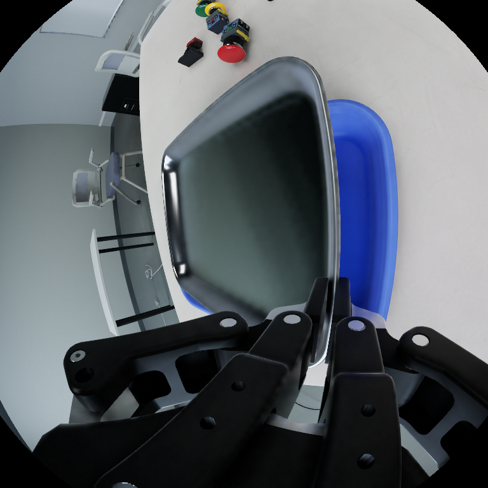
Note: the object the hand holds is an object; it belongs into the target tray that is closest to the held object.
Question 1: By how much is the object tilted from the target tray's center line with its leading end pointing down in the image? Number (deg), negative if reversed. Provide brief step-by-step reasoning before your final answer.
Leading end at (222, 216)
20 mm back along its center line: (202, 219)
If it were straight, that would be at (204, 217)
The difference has a component of 1.6 px down in the image
At about 1.21 px/mm, that's 1.6 / 1.21 = 1.3 mm
Its rear end leans asin(1.3 / 20) = 4° that way, so its leading end points up in the image
Answer: -4
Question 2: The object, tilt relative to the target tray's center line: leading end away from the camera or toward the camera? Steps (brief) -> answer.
If it were straight, the object would be seen about 48° from end-on
It's seen about 59° from end-on
Its rear end leans 59 - 48 = 11° away from the camera, so its leading end points toward the camera
Answer: Toward
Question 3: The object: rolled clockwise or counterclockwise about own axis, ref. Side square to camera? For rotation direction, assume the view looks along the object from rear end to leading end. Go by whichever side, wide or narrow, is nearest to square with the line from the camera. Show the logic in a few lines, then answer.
Across its leading end, its midline runs from (216, 135) to (230, 295)
Square to the camera, that would run from (213, 136) to (233, 296)
So it's rolled about 4° clockwise
Answer: Clockwise
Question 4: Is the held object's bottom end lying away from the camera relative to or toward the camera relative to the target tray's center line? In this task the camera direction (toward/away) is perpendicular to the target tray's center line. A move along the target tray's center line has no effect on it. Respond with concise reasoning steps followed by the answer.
Leading end at (222, 216), target tray at (241, 233)
Gap along the axis ≈ 27.5 mm
Pushed straight in, it lands at (243, 216)
Its miss has a component of 3.6 px toward the camera
Scale that way ≈ 0.75 px/mm
Offset = 3.6 / 0.75 = 4.8 mm
Answer: Toward
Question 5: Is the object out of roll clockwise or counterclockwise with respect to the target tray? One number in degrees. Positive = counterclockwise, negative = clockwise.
-1
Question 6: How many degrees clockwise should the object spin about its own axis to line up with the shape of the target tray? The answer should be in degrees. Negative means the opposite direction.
-1
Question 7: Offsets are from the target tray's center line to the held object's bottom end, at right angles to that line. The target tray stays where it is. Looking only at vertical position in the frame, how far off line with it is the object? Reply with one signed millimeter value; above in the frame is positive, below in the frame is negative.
+16.7 mm
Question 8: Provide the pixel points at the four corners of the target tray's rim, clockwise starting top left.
(173, 162), (373, 98), (364, 365), (180, 297)
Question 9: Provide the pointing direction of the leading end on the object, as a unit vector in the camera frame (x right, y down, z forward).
[0.79, -0.18, 0.58]
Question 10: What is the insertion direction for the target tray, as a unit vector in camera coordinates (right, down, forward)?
[0.66, -0.12, 0.74]
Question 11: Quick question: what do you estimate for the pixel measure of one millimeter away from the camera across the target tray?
0.7
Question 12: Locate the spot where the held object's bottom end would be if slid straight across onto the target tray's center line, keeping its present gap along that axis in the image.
(220, 235)
